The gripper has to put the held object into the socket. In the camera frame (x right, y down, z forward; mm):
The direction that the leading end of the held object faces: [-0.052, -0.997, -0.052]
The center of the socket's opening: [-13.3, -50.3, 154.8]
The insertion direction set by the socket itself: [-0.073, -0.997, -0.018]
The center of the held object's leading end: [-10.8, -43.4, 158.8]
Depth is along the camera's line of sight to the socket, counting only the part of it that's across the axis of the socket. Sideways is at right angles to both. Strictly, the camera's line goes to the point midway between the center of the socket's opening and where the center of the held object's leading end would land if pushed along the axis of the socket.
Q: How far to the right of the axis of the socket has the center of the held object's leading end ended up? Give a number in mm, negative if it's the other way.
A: 2.2

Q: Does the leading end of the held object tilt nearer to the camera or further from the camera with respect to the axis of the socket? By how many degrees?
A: 2.0 deg nearer

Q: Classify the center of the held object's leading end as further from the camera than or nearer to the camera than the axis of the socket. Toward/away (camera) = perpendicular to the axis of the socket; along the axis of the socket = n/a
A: Further

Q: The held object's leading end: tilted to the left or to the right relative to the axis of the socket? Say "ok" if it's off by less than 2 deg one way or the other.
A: ok
